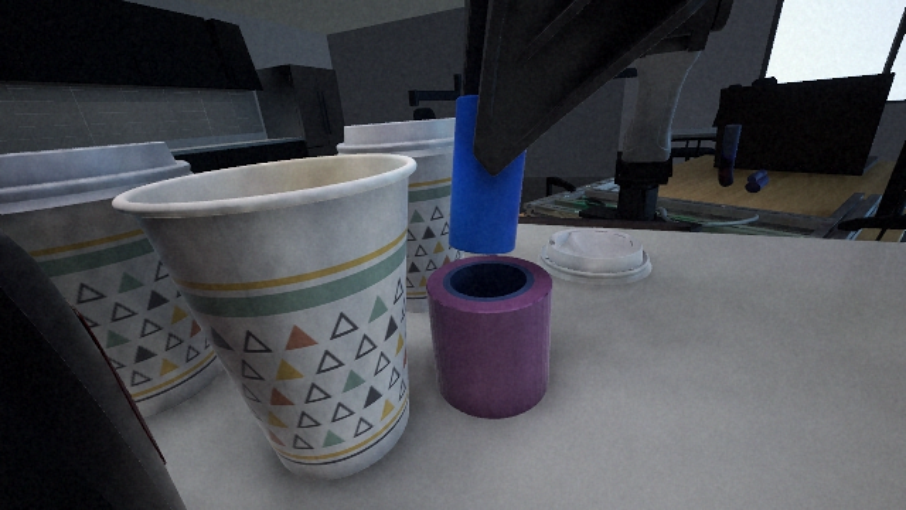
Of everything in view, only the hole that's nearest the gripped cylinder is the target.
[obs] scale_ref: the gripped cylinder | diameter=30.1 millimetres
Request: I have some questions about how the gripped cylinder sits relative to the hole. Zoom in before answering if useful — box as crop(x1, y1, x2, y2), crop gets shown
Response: crop(360, 130, 550, 320)
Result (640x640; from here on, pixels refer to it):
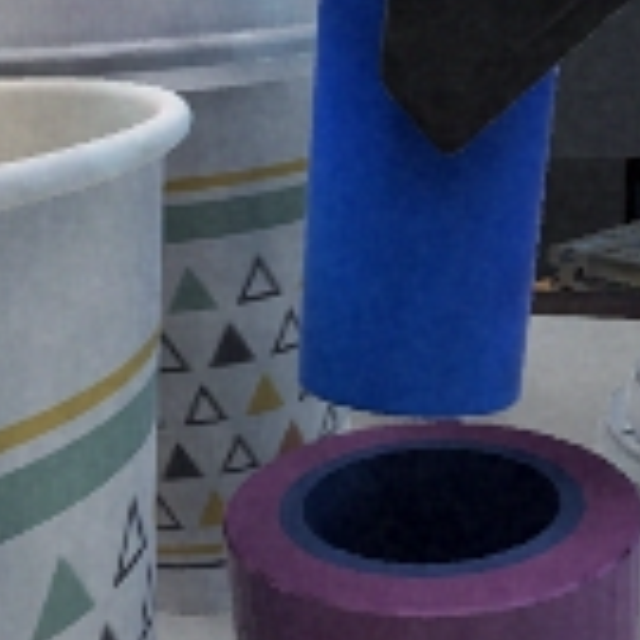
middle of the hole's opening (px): [429, 500]
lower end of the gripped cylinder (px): [407, 387]
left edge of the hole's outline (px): [301, 504]
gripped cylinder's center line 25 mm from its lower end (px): [424, 196]
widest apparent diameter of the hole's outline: 257 px
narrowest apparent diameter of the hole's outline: 116 px
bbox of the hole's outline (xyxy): [302, 448, 559, 563]
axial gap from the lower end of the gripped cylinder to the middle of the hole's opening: 17.2 mm
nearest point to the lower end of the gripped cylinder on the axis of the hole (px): [425, 384]
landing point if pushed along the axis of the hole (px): [412, 503]
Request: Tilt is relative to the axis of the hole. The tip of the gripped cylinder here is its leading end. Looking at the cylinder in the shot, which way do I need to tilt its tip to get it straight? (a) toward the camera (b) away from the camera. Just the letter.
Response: b
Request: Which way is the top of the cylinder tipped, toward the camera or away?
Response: away
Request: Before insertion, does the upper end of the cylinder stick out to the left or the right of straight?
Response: right
